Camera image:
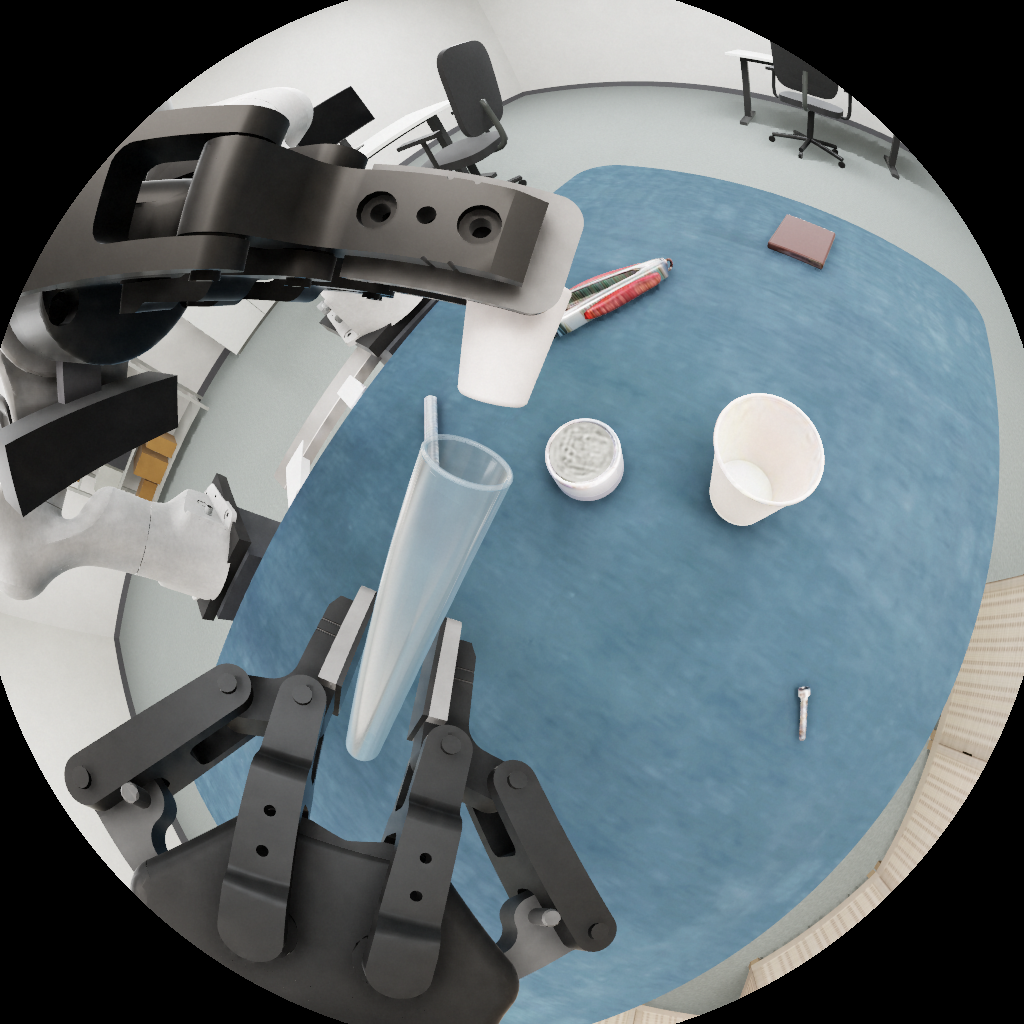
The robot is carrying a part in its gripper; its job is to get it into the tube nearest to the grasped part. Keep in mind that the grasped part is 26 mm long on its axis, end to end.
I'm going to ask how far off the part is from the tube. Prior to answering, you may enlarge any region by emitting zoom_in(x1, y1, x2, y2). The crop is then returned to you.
zoom_in(340, 250, 640, 550)
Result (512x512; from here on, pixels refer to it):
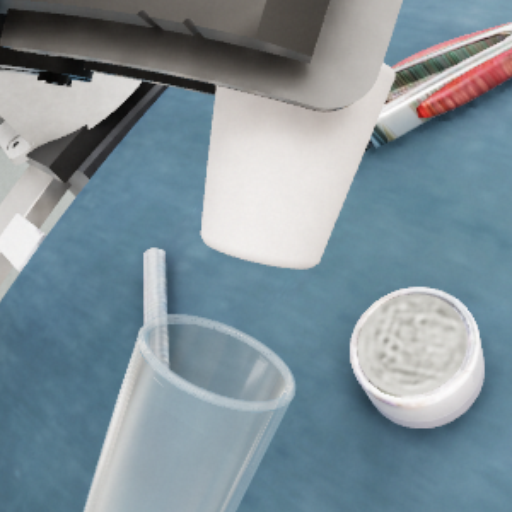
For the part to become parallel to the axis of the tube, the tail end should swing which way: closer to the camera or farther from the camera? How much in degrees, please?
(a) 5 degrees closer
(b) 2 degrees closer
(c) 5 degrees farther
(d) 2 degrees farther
a
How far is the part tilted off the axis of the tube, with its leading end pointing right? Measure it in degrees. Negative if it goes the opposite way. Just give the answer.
+10
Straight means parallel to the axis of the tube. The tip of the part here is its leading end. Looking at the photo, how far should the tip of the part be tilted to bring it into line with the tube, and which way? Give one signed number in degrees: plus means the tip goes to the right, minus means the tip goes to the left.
-10°
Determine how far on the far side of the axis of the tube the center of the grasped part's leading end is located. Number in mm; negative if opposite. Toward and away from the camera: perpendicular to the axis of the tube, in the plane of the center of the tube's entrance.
+5.2
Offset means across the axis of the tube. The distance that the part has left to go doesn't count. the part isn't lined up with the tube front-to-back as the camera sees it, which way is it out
back, away from the camera
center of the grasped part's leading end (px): (259, 251)
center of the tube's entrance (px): (220, 355)
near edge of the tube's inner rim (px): (206, 388)
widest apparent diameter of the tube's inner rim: 147 px
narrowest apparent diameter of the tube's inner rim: 64 px
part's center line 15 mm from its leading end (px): (288, 135)
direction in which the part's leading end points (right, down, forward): [-0.24, 0.86, 0.45]
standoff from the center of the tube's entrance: 12.9 mm
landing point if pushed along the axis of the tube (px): (222, 338)
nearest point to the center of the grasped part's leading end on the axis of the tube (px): (259, 264)
